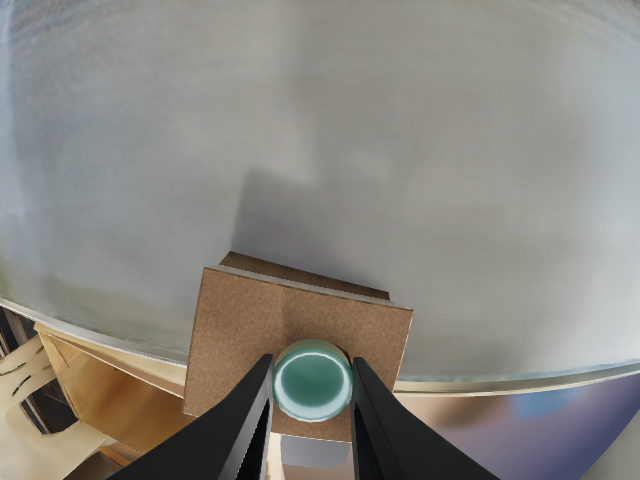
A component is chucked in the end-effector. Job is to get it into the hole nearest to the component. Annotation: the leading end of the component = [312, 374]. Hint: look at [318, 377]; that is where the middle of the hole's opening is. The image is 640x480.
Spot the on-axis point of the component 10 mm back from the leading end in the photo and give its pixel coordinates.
[312, 385]

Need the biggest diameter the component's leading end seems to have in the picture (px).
77 px

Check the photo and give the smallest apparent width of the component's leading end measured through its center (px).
70 px

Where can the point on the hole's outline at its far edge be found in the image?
[328, 408]

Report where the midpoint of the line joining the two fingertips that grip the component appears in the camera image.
[312, 368]

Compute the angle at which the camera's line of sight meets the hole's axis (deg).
22 deg

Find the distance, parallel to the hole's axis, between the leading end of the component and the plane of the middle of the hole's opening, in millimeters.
8.7 mm

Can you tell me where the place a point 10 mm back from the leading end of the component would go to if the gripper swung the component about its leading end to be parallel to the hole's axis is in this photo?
[315, 385]

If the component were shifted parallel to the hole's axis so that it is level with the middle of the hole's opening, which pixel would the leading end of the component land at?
[310, 367]

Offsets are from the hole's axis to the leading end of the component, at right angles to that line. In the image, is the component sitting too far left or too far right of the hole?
Left

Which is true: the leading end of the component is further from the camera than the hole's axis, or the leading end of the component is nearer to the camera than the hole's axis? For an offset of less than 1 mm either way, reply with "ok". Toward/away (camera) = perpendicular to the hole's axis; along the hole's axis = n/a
Nearer

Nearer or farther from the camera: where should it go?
farther

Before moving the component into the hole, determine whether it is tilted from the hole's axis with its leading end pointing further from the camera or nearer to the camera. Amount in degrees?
Further, 1 deg

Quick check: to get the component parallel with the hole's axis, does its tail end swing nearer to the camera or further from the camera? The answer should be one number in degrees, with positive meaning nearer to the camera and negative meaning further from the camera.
-1

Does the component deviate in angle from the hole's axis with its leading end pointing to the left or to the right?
Right
